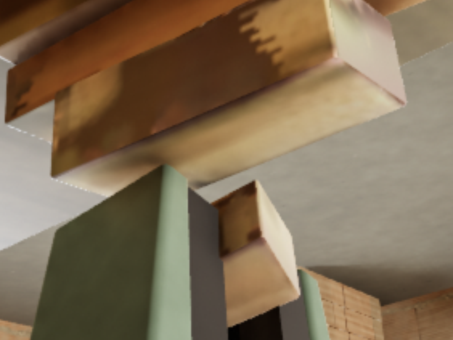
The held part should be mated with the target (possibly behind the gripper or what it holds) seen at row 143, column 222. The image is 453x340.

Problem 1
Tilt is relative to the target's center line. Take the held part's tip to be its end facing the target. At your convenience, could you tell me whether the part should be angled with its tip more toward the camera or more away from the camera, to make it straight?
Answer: Toward
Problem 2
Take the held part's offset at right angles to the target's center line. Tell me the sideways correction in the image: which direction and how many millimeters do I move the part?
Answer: Right, 1 mm
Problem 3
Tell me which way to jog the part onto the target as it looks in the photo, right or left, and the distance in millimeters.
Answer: Right, 1 millimeter
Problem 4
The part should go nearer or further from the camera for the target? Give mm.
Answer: Nearer, 21 mm.
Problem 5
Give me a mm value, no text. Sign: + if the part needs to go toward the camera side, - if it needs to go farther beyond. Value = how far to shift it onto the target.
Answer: 21
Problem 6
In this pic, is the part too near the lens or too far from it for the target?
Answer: Too far
